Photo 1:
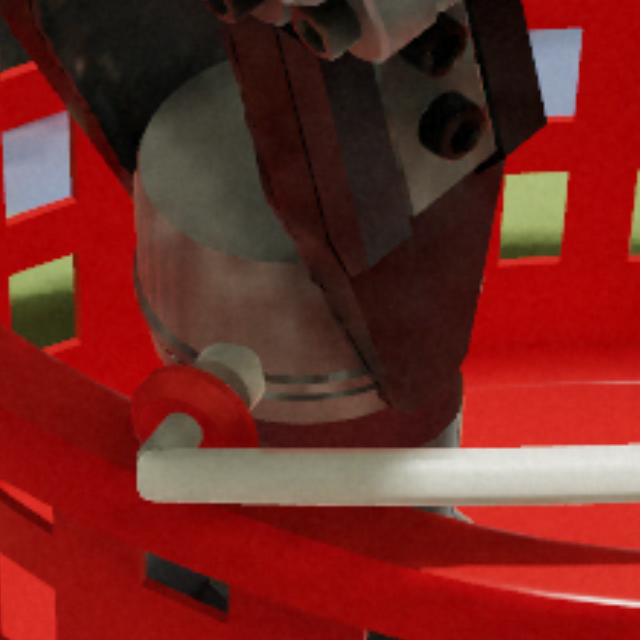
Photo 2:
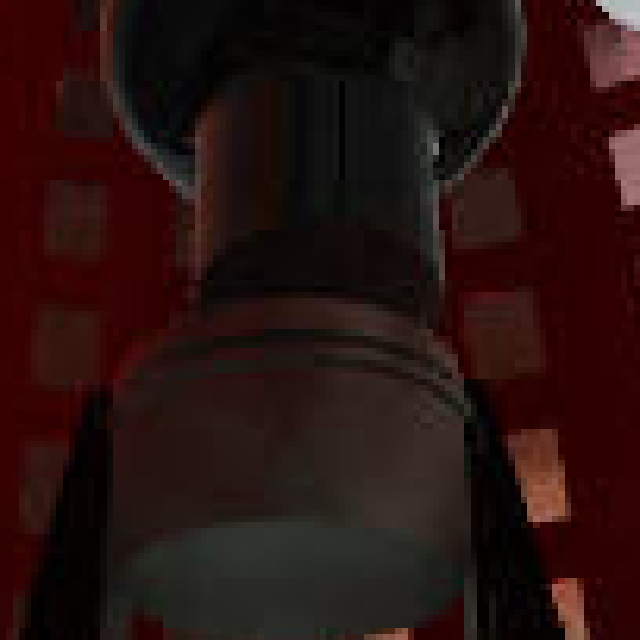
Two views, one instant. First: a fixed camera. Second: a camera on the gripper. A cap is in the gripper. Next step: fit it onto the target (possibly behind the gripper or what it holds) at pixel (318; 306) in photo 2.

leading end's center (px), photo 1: [312, 310]
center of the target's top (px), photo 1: [339, 382]
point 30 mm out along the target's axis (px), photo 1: [357, 106]
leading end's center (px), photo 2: [289, 381]
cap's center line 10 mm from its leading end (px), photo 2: [291, 489]
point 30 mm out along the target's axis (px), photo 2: [322, 612]
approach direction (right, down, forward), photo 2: [0.02, -0.84, 0.55]
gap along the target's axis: 7 mm
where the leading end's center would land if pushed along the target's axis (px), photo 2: [289, 317]
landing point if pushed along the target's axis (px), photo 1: [308, 373]

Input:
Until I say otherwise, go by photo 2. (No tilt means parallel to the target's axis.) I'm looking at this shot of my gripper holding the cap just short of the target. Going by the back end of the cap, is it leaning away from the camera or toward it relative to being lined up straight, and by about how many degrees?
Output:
Away from the camera, 8°

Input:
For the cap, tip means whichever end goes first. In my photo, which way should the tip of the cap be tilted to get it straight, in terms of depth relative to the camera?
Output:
Away from the camera

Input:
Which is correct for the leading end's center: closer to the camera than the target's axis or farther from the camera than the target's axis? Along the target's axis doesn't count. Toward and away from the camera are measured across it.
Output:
farther

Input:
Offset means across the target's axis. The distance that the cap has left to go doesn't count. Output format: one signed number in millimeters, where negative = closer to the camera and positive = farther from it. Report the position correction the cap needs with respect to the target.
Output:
-2

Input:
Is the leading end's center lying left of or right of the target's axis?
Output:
left

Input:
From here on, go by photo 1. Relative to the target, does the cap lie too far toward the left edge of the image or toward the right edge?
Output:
It lies too far toward the left edge.

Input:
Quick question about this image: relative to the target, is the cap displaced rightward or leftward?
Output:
It's displaced leftward.
